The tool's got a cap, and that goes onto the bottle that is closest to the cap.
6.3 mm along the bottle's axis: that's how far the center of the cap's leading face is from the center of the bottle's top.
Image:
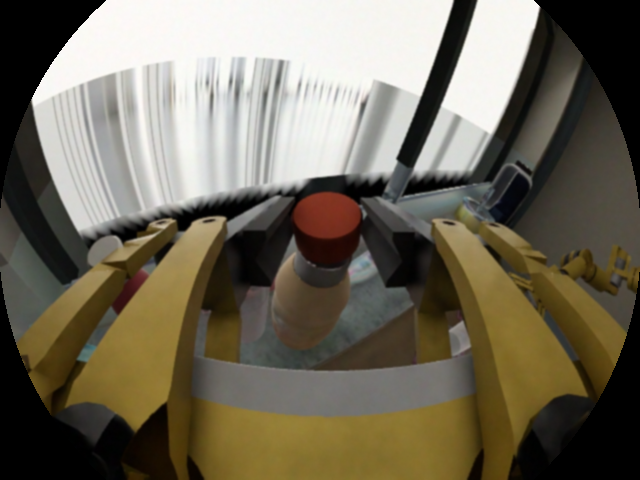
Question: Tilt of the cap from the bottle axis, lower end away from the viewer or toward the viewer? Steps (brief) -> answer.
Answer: Lower end at [327, 236]
20 mm back along its center line: [327, 212]
If it were straight, that would be at [335, 211]
The difference has a component of 3.0 px toward the viewer
At about 1.06 px/mm, that's 3.0 / 1.06 = 2.8 mm
Its rear end leans asin(2.8 / 20) = 8° that way, so its lower end points away from the viewer
Answer: Away
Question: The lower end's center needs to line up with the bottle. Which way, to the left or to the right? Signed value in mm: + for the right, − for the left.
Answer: 1.4
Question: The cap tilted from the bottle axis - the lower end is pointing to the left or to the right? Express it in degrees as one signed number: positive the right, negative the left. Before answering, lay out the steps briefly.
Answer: Lower end at [327, 236]
20 mm back along its center line: [327, 212]
If it were straight, that would be at [335, 211]
The difference has a component of 7.7 px to the left
At about 1.81 px/mm, that's 7.7 / 1.81 = 4.3 mm
Its rear end leans asin(4.3 / 20) = 12° that way, so its lower end points to the right
Answer: 12
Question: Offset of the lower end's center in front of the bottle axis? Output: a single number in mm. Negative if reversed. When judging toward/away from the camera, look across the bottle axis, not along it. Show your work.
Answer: Lower end at [327, 236], bottle at [325, 248]
Gap along the axis ≈ 6.3 mm
Pushed straight on, it lands at [325, 243]
Its miss has a component of 4.3 px away from the viewer
Scale that way ≈ 1.12 px/mm
Offset = 4.3 / 1.12 = 3.8 mm
Answer: -3.8
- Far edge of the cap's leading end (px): [334, 214]
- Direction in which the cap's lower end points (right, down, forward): [0.03, 0.64, 0.77]
